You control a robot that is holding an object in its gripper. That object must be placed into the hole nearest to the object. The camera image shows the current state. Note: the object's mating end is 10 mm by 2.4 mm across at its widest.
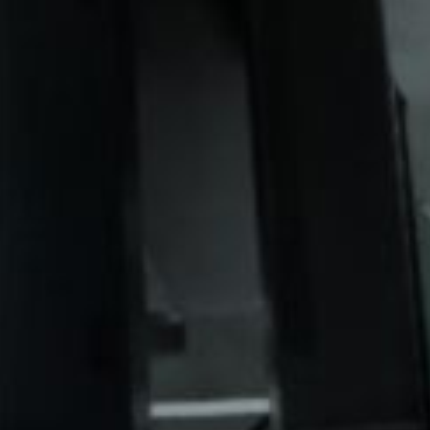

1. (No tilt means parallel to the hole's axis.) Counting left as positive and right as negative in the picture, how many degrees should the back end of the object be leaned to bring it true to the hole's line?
-3°
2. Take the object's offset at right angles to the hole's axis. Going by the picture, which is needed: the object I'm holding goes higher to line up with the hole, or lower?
lower
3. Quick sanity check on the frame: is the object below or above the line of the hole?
Above
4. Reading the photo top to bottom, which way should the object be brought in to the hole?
Toward the bottom
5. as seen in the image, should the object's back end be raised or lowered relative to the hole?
it should be lowered.
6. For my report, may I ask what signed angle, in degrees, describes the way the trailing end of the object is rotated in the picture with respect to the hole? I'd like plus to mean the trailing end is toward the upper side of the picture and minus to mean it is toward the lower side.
+15°
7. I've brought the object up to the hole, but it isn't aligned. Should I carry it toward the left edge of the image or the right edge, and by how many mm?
The left edge, 9 mm
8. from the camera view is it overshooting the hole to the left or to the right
to the right
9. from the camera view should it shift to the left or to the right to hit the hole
to the left
